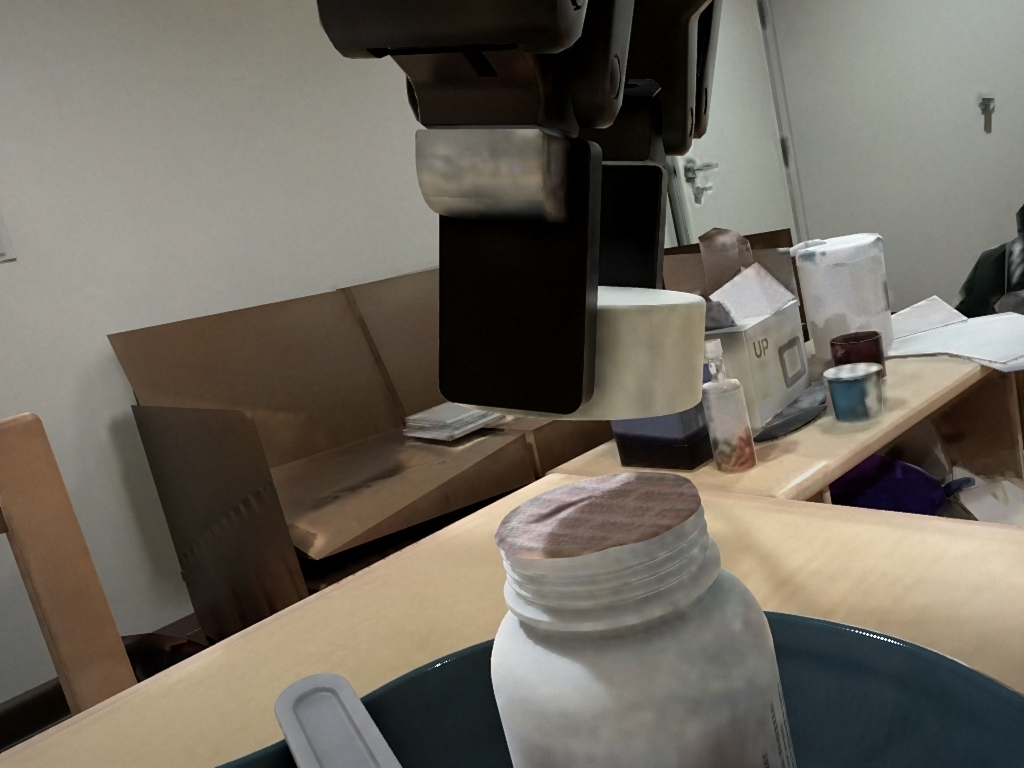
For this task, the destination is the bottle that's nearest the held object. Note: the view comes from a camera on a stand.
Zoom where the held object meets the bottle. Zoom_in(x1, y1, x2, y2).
zoom_in(510, 220, 890, 600)
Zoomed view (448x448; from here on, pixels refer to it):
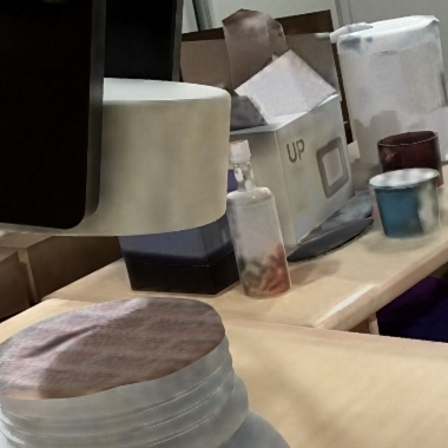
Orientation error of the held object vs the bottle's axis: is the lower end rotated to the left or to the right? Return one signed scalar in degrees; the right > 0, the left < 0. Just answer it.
-14
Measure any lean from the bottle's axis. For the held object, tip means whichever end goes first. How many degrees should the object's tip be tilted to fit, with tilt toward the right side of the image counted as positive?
14°
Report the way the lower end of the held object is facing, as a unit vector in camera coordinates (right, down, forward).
[-0.02, 0.98, 0.18]
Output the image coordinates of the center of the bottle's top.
[103, 341]
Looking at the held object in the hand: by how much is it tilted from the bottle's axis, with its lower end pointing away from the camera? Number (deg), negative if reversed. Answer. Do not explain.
-1
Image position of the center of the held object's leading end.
[69, 203]
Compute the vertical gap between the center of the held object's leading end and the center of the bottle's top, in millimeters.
21.6 mm
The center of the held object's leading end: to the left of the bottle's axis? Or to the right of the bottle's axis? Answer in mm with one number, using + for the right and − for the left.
-0.4
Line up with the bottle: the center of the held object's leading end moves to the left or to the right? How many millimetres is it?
right, 0.4 mm
